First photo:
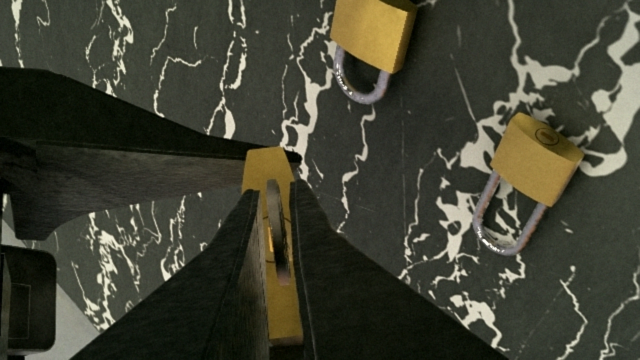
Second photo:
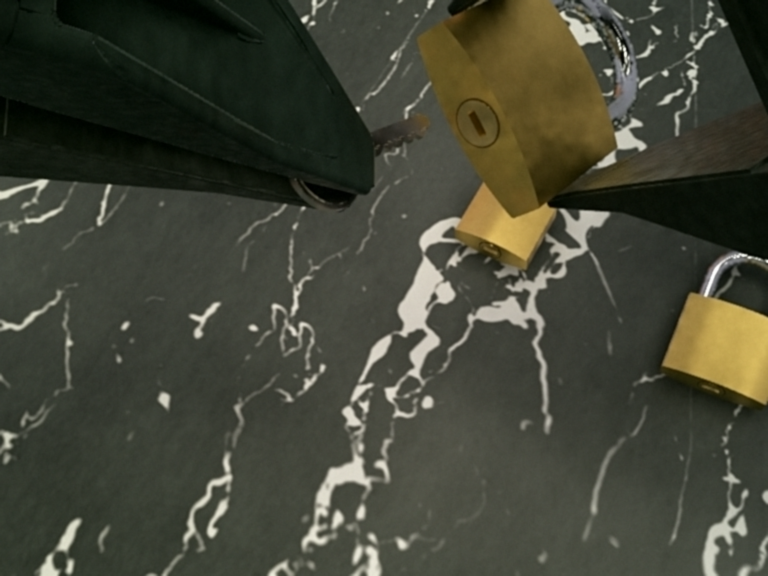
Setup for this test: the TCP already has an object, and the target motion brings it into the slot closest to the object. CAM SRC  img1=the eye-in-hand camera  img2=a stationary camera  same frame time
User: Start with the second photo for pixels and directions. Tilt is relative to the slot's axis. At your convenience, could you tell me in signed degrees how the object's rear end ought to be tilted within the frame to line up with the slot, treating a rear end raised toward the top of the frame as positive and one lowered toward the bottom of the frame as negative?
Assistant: -6°
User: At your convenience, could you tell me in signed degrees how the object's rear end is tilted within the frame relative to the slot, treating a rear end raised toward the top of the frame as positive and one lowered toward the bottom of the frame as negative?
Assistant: +6°
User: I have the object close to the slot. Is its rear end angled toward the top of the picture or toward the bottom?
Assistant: Top
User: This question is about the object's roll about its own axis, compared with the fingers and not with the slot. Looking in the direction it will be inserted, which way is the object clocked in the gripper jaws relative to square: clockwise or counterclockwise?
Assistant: Counterclockwise
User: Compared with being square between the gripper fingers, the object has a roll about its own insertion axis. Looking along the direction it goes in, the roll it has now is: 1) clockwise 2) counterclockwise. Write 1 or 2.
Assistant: 2
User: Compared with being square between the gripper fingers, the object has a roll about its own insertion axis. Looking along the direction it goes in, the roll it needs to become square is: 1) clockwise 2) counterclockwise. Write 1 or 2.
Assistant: 1
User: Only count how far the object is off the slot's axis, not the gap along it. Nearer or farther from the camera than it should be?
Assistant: farther
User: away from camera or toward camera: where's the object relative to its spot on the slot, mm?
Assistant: away from camera, 3.0 mm
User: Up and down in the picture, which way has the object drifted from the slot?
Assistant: Up
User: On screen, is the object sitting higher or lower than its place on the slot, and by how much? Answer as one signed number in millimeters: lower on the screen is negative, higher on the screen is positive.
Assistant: +6.4 mm
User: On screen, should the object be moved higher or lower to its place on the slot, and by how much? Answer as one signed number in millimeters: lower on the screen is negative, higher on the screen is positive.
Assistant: -6.4 mm
